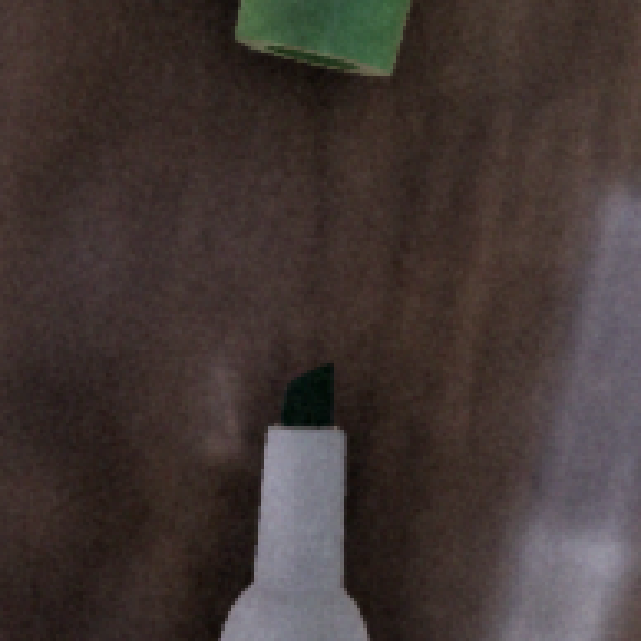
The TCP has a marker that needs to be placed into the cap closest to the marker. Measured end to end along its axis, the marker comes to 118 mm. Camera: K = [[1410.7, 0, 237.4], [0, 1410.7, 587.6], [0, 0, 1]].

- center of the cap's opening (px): (313, 57)
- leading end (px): (318, 362)
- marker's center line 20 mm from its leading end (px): (307, 557)
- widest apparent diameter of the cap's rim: 98 px
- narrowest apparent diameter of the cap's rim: 8 px
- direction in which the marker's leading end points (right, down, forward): [0.05, -0.99, -0.15]
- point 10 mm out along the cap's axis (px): (289, 162)
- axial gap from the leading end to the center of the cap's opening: 28 mm
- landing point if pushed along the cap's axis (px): (385, 73)
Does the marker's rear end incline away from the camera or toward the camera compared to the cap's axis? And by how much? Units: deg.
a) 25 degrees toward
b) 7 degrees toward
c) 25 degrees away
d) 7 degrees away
b
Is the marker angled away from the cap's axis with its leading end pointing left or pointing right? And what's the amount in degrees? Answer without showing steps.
left, 10 degrees
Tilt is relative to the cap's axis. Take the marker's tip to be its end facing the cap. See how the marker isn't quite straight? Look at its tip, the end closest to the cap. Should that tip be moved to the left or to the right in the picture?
Right
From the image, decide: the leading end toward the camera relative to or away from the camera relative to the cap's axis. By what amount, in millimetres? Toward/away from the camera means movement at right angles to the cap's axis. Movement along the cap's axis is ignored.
Unclear from this view: somewhere between 6 mm toward and 9 mm away. I'd look again from closer, or from another side.
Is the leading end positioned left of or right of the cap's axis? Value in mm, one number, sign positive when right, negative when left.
7
